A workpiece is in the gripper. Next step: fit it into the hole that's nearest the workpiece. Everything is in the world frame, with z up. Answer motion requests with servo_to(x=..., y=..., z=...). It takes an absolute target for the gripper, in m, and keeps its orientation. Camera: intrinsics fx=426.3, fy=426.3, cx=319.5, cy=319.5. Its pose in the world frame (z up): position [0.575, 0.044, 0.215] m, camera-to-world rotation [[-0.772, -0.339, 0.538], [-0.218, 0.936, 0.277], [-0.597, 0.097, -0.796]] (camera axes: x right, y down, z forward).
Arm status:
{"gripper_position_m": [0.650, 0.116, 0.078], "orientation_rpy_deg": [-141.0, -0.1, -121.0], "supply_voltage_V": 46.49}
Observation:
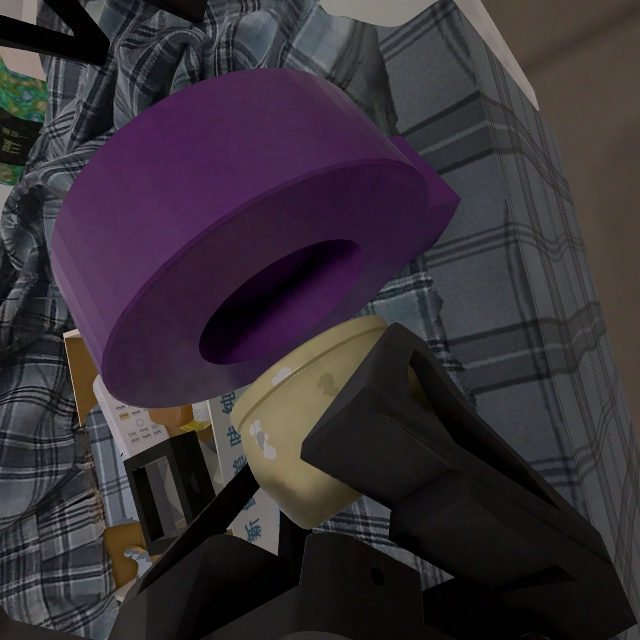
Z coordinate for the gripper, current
0.078 m
